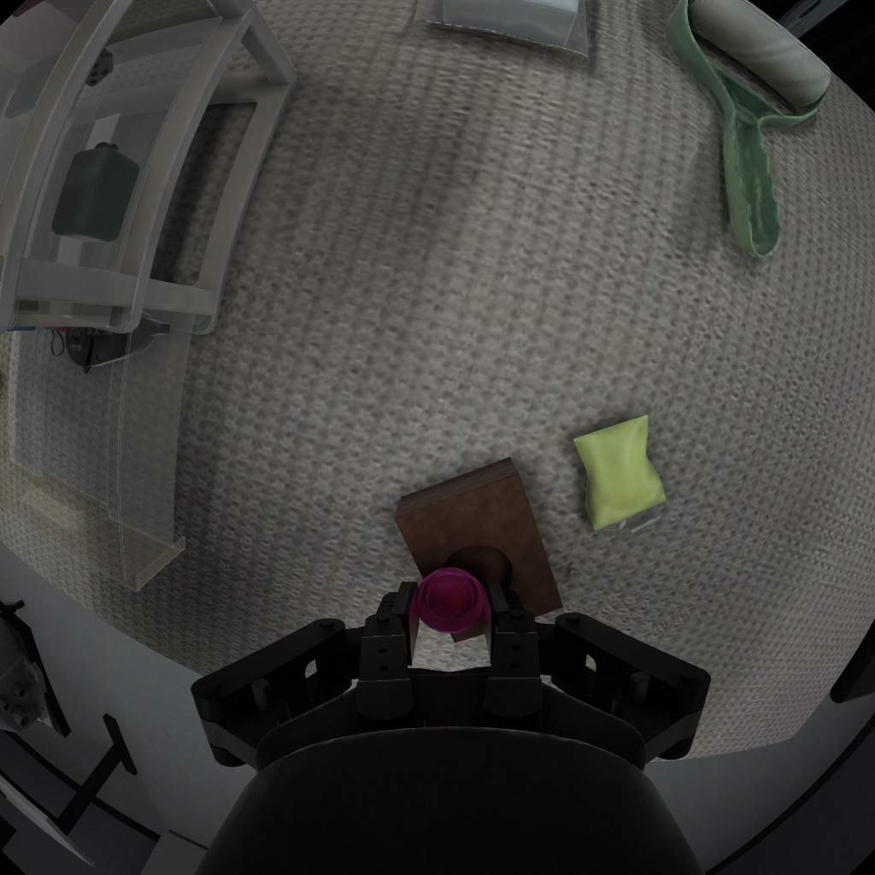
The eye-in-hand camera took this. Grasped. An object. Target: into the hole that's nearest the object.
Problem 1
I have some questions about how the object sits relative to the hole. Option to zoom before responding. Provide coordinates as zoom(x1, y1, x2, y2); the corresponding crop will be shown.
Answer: zoom(360, 480, 560, 680)
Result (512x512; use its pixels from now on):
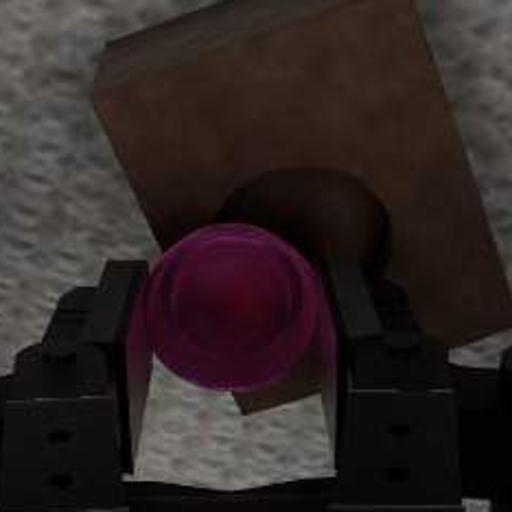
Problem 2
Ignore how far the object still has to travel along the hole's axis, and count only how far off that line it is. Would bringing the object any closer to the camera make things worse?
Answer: No
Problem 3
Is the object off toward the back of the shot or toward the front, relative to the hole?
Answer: Toward the back
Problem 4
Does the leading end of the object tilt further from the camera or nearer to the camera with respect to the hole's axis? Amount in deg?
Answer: 9° further
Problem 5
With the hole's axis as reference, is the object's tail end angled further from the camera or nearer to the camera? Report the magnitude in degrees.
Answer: 9° nearer
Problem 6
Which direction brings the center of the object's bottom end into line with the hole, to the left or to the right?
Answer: right
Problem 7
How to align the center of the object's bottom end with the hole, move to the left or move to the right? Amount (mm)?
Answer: 12.5 mm right
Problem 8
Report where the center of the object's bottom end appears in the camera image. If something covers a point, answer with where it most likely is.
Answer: (231, 288)
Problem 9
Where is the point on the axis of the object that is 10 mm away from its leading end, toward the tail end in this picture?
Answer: (231, 312)
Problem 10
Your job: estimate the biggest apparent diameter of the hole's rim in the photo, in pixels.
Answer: 184
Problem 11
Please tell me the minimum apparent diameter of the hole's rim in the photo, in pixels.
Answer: 155
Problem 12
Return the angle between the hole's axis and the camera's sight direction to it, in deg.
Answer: 31
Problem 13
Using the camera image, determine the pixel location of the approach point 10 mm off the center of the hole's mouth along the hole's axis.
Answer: (304, 276)
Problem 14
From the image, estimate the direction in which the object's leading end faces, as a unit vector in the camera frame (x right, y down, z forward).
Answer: [0.03, -0.04, 1.00]
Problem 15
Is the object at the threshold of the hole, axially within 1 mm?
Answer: no
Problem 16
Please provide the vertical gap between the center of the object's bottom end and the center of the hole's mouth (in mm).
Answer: 6.8
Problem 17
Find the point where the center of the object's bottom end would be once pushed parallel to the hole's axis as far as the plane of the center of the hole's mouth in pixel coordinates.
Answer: (231, 268)
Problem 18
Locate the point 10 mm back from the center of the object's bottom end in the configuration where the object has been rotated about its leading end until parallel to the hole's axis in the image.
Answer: (231, 321)
